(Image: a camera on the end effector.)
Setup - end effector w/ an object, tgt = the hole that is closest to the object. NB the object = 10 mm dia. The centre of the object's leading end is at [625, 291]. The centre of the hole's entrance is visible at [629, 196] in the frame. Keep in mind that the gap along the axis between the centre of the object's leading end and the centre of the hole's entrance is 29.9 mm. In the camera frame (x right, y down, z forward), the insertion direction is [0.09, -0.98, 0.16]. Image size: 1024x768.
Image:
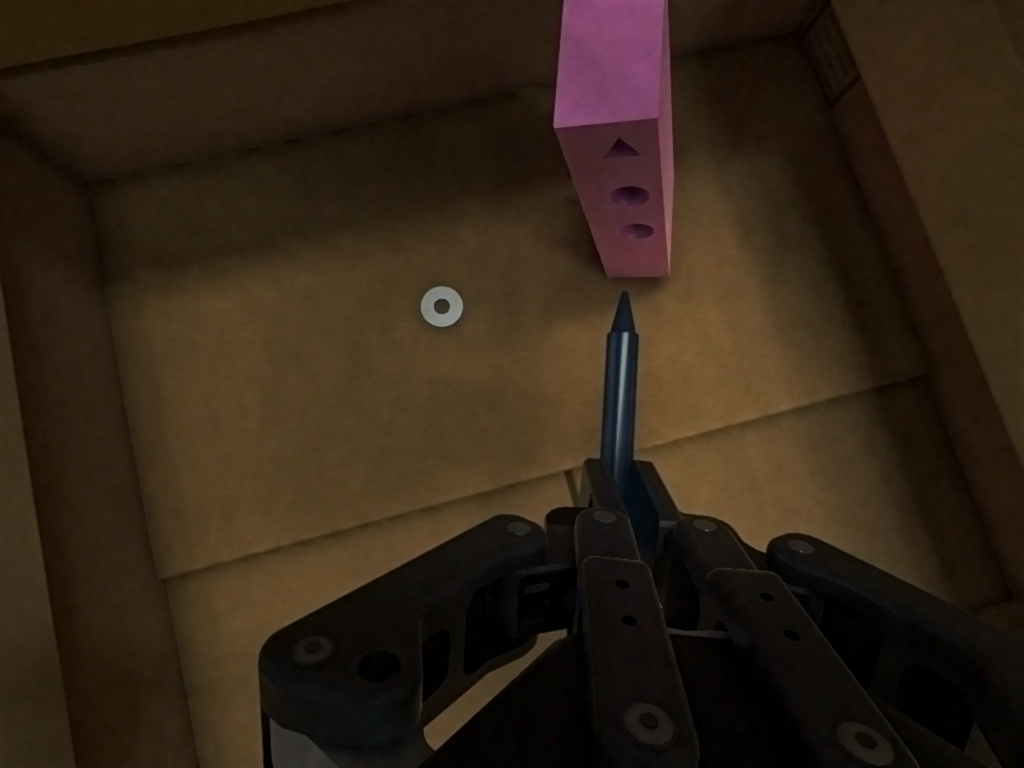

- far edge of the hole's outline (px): [629, 206]
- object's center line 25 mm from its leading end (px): [621, 368]
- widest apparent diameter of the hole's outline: 41 px
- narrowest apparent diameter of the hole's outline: 20 px
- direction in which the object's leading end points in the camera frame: [0.08, -0.98, 0.17]
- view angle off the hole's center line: 62.0 deg
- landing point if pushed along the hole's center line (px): [630, 203]
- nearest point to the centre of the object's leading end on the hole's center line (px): [624, 286]
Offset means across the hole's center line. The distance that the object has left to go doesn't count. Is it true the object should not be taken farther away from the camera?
Yes
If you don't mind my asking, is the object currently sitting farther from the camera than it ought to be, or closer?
farther
